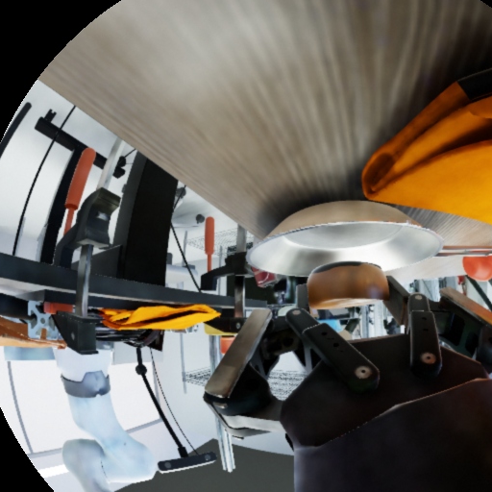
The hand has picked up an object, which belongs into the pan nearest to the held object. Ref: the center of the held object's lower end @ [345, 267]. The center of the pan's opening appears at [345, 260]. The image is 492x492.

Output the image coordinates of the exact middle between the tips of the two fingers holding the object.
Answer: [345, 290]

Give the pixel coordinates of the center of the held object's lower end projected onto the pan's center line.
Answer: [345, 264]

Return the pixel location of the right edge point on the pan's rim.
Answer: [433, 253]

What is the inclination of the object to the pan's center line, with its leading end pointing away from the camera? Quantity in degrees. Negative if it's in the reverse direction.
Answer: 2

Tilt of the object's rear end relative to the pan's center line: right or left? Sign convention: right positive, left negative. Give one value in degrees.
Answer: 1

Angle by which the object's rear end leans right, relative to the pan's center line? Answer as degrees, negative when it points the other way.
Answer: 1

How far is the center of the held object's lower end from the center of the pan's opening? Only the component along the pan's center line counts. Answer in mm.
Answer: 3.2 mm

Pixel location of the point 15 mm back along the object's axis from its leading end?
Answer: [347, 287]

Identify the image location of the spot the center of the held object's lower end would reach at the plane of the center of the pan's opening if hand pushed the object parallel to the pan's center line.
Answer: [345, 262]

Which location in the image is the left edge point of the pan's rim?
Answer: [258, 267]

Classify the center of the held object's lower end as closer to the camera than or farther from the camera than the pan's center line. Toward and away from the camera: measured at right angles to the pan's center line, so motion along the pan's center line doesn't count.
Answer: Farther
